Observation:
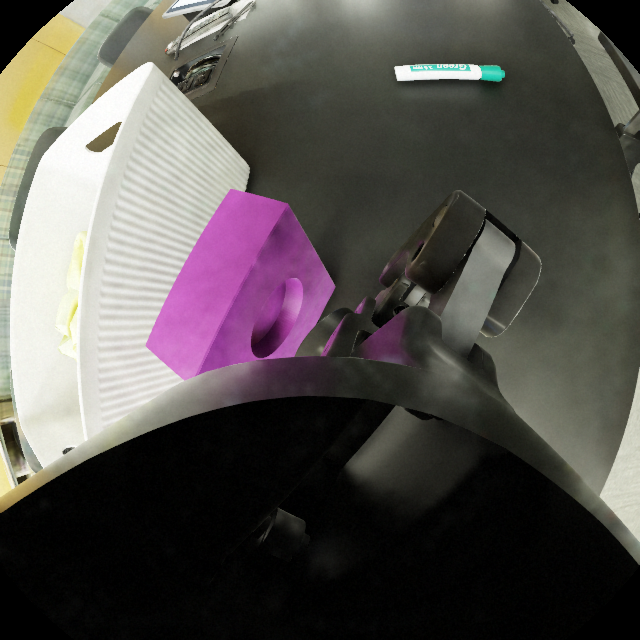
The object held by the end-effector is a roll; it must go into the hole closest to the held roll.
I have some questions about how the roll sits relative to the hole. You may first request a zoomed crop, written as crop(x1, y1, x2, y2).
crop(210, 250, 380, 420)
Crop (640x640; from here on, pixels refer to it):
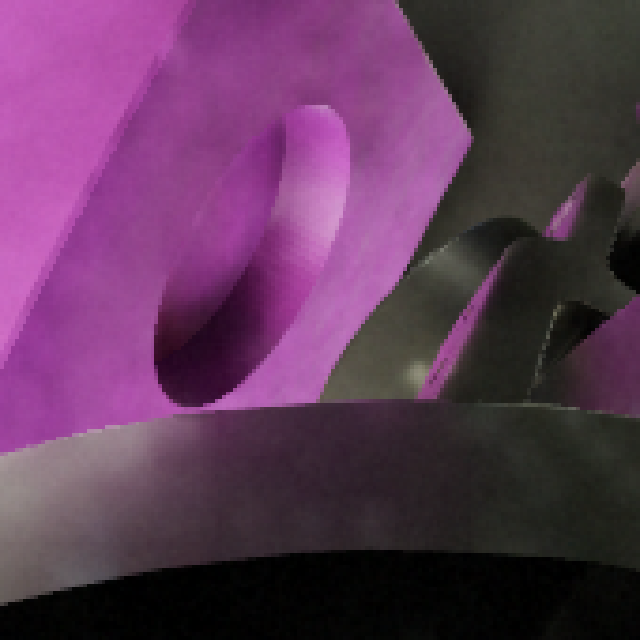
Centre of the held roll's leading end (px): (425, 343)
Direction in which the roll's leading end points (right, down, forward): [-0.70, -0.59, 0.41]
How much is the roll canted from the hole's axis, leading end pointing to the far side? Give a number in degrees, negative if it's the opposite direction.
6.8
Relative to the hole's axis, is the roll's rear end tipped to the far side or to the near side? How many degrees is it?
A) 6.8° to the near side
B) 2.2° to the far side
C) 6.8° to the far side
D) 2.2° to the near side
A
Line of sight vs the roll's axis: 69.4°
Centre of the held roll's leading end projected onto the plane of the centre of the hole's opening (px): (262, 258)
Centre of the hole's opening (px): (260, 260)
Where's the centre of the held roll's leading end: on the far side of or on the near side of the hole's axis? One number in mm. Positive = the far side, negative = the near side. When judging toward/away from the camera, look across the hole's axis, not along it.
0
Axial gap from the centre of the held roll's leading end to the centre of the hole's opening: 30 mm
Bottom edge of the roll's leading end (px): (327, 461)
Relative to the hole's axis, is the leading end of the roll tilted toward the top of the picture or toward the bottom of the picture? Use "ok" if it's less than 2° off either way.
Up
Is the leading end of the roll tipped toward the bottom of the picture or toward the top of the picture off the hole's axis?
Up
